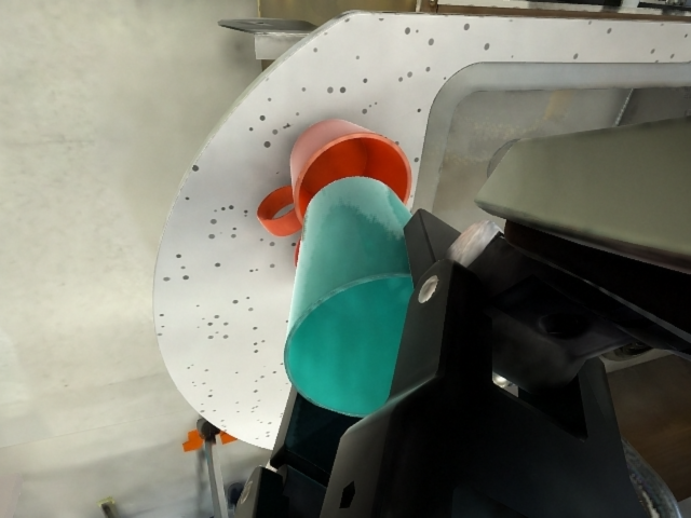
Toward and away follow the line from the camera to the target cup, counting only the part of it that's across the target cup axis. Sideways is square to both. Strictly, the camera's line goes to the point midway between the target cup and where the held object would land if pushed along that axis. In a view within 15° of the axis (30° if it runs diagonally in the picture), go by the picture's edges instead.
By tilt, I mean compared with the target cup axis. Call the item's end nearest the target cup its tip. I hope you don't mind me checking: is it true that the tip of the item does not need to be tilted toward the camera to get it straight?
No

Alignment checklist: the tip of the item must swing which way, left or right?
left

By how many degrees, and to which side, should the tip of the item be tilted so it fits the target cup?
9° to the left

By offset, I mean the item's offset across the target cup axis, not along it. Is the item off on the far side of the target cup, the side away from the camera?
No

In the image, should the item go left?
No

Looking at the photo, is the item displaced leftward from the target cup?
Yes
